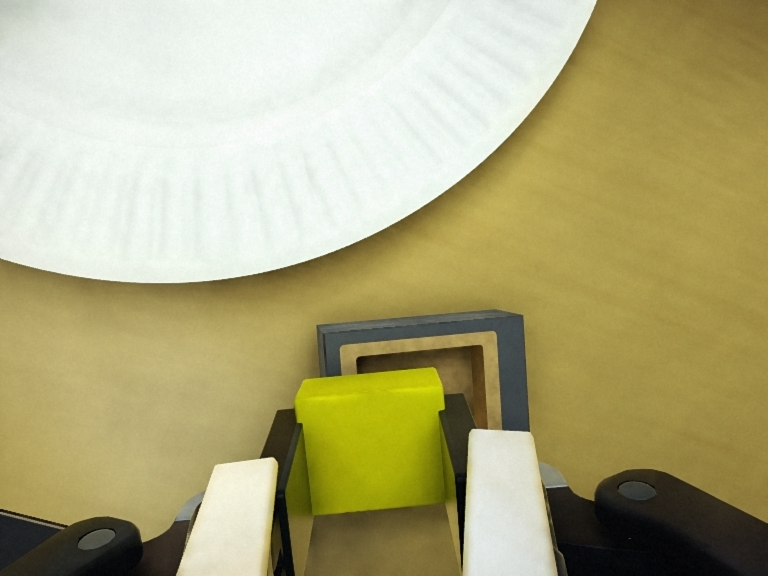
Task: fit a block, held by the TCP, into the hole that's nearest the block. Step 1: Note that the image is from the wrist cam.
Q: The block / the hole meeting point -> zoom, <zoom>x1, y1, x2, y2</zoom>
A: <zoom>180, 146, 610, 576</zoom>
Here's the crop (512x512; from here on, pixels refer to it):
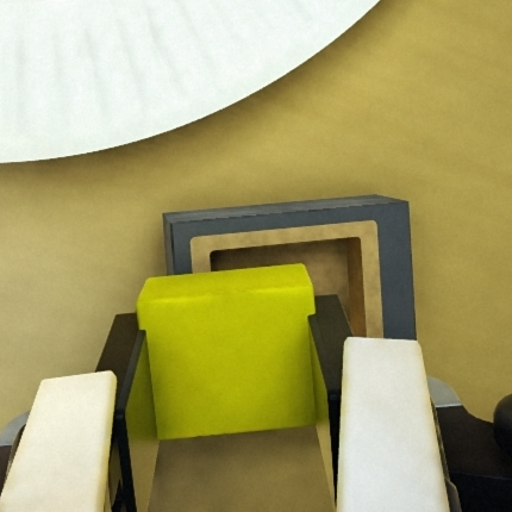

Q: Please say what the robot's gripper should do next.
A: Swing the block's tail end 10 degrees to the right and 3 degrees toward the top of the picture, pivoting on its leading end. Move the block 13.1 mm to the right and 3.9 mm toward the top of the picture. Then guide it straight in.
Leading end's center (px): (231, 333)
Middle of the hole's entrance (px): (290, 307)
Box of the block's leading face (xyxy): [145, 262, 315, 403]
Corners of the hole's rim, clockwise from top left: (209, 250), (360, 236), (368, 361), (218, 380)
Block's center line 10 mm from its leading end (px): (231, 350)
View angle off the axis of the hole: 19 degrees
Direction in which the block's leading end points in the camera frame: [-0.01, -0.10, 0.99]
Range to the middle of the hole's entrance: 16.0 cm
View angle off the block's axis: 18 degrees
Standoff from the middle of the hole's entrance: 4.0 mm
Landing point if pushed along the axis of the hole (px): (228, 328)
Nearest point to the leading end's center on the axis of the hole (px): (295, 311)
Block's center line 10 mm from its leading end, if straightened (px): (240, 347)
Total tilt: 10 degrees
